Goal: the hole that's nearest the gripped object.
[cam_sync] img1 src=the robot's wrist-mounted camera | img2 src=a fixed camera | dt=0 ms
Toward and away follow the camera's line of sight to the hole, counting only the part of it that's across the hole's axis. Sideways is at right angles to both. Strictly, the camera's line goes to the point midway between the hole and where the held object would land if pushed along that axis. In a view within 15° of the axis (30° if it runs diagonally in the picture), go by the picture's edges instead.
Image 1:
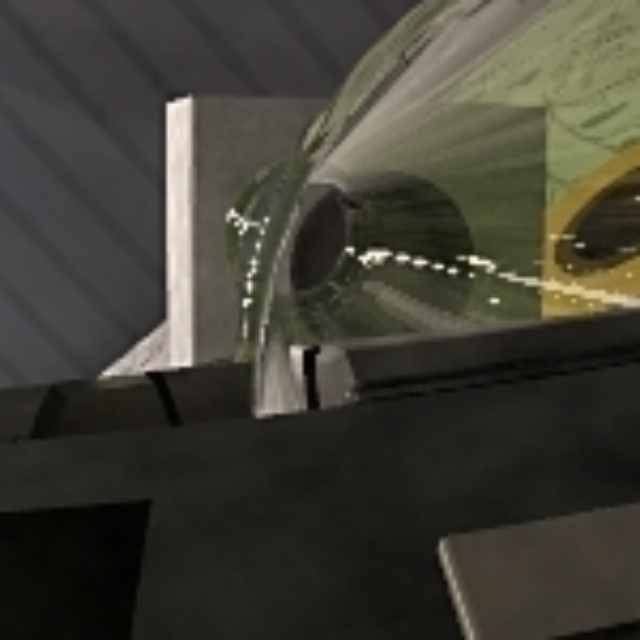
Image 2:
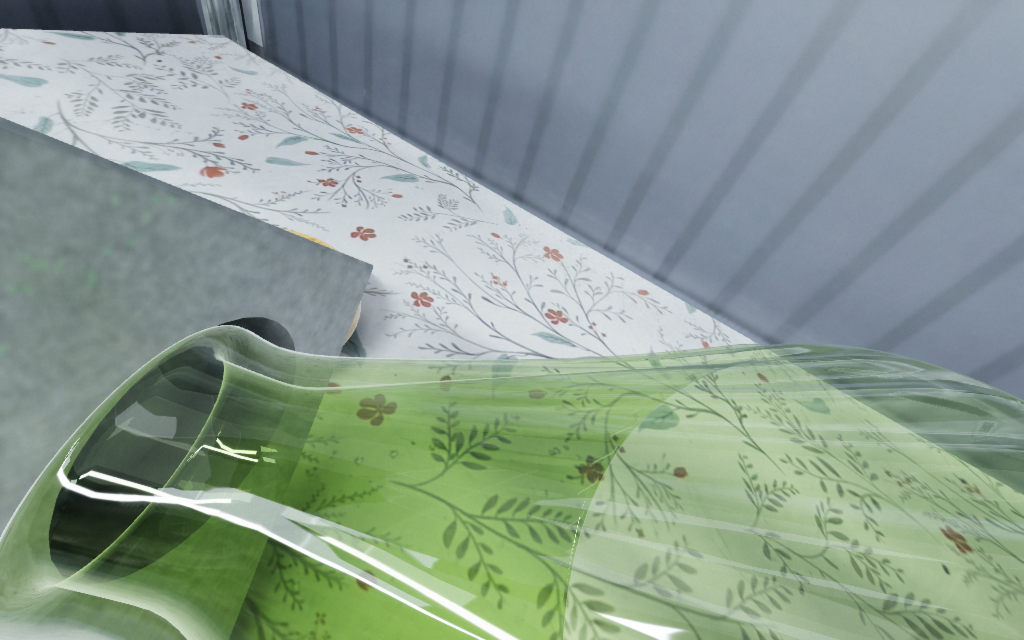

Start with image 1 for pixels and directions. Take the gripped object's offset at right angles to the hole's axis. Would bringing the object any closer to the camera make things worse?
Yes
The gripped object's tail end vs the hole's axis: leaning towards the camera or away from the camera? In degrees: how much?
Away, 14°
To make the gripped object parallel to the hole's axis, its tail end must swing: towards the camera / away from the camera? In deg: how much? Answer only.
Towards, 14°
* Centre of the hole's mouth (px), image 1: (385, 268)
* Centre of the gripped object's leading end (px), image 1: (293, 235)
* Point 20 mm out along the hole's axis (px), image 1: (421, 282)
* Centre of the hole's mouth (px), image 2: (210, 436)
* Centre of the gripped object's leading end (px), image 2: (143, 453)
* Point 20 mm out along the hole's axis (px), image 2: (327, 482)
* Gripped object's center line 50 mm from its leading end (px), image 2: (557, 585)
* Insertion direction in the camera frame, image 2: [-0.93, -0.36, 0.01]
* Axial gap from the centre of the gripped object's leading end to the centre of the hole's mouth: 7.8 mm
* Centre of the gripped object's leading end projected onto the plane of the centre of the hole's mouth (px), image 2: (73, 425)
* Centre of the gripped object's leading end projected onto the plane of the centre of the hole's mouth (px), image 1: (284, 231)
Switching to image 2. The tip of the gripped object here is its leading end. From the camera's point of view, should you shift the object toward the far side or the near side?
The far side
